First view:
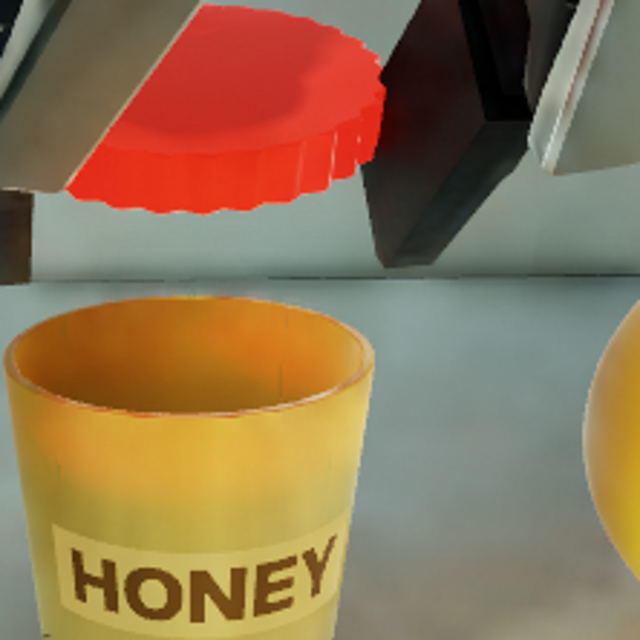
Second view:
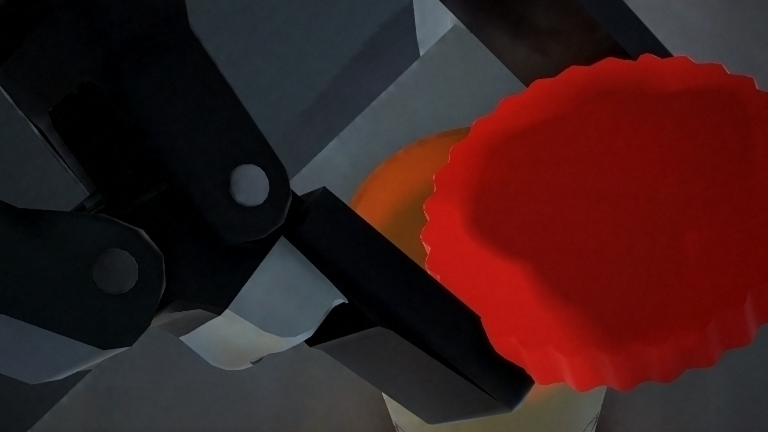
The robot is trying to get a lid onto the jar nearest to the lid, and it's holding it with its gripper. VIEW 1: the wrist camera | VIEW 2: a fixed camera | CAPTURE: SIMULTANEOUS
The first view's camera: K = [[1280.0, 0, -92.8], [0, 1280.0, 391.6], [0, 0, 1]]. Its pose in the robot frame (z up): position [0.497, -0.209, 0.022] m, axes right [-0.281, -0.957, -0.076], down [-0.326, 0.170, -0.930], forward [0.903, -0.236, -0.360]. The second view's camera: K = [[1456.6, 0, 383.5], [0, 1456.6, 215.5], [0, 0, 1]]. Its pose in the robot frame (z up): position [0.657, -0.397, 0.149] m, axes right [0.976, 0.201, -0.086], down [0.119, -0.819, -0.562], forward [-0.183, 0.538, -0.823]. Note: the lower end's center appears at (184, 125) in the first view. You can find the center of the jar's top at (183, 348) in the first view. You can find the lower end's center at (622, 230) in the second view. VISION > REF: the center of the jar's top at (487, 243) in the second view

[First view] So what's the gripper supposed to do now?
Tilt the lid's top 2.5 deg to the left and 15.1 deg away from the viewer, pivoting on its lower end. Move the lid 22.7 mm toward the viewer. Then push it straight on.
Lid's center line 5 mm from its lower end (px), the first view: (186, 90)
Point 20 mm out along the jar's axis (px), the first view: (183, 190)
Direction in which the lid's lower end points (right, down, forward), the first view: [0.08, 0.80, 0.59]
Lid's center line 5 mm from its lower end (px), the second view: (614, 205)
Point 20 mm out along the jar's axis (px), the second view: (483, 164)
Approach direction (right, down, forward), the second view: [0.09, 0.56, 0.82]
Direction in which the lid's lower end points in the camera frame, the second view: [0.31, 0.64, 0.70]
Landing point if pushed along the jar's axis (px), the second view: (614, 322)
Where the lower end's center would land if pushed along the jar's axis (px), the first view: (184, 294)
